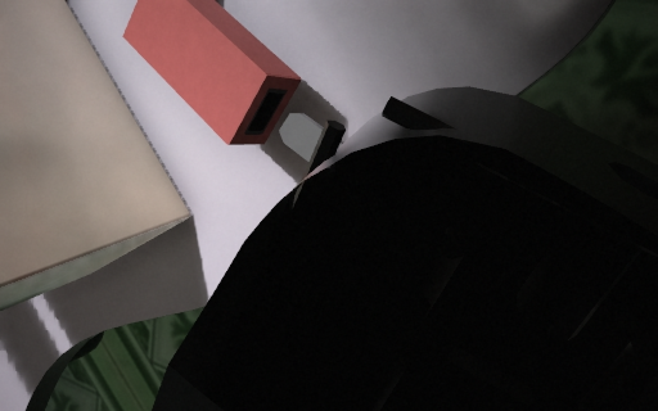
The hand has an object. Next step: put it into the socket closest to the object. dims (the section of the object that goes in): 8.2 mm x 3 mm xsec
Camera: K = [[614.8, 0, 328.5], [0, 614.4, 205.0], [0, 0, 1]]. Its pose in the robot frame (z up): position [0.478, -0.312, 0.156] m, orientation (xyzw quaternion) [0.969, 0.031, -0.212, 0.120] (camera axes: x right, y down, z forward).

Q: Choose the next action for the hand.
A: Tilt the object's rear end 6° toward the bottom of the picture and 4° nearer to the camera, pivoting on its leading end. Turn it 4° anticlockwise, as seen from its rear end. Move the object 1.6 mm toward the bottom of the picture. Then guide it straight in.
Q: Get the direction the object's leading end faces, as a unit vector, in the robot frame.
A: [-0.87, 0.49, -0.09]
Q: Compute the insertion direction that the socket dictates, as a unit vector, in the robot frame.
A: [-0.82, 0.54, -0.20]
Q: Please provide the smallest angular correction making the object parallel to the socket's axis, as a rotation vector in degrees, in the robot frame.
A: [-3, -6, -4]
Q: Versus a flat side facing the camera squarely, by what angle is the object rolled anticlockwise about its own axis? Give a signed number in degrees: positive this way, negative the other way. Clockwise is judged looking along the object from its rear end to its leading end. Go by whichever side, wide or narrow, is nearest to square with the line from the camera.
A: +18
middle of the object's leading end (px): (285, 122)
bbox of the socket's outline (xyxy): [247, 92, 283, 130]
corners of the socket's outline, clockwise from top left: (268, 92), (283, 93), (262, 130), (247, 130)
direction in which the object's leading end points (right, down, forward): [-0.75, -0.59, 0.31]
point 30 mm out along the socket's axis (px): (350, 194)
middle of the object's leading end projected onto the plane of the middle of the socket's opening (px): (269, 106)
